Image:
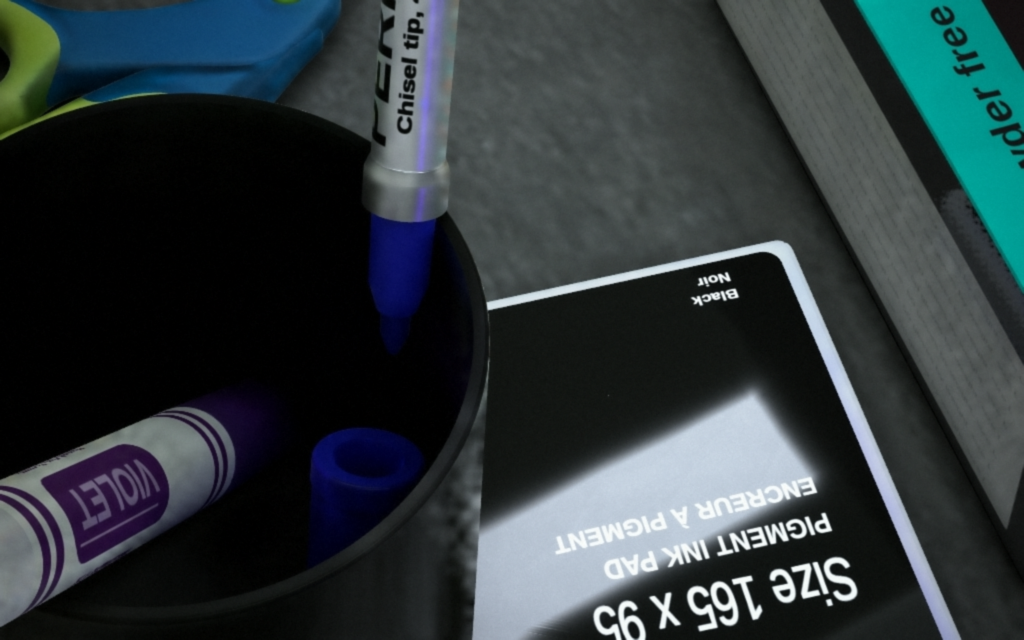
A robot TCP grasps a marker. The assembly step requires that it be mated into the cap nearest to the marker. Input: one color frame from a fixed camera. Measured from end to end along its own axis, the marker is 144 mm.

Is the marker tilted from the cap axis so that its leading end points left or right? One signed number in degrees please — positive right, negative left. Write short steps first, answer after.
Leading end at (392, 352)
30 mm back along its center line: (408, 155)
If it were straight, that would be at (410, 156)
The difference has a component of 2.5 px left
At about 7.58 px/mm, that's 2.5 / 7.58 = 0.3 mm
Its rear end leans asin(0.3 / 30) = 1° that way, so its leading end points right
=> 1

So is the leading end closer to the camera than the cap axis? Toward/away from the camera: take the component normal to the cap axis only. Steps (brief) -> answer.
Leading end at (392, 352), cap at (368, 457)
Gap along the axis ≈ 15.7 mm
Pushed straight in, it lands at (384, 447)
Its miss has a component of 11.4 px farther from the camera
Scale that way ≈ 3.85 px/mm
Offset = 11.4 / 3.85 = 3.0 mm
=> No

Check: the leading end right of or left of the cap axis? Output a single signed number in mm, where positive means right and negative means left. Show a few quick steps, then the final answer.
Leading end at (392, 352), cap at (368, 457)
Gap along the axis ≈ 15.7 mm
Pushed straight in, it lands at (384, 447)
Its miss has a component of 14.4 px right
Scale that way ≈ 7.09 px/mm
Offset = 14.4 / 7.09 = 2.0 mm
=> 2.0

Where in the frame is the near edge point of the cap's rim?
(367, 476)

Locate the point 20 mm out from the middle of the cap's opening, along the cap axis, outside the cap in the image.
(379, 334)

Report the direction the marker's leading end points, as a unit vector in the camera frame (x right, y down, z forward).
[-0.09, 0.87, 0.48]
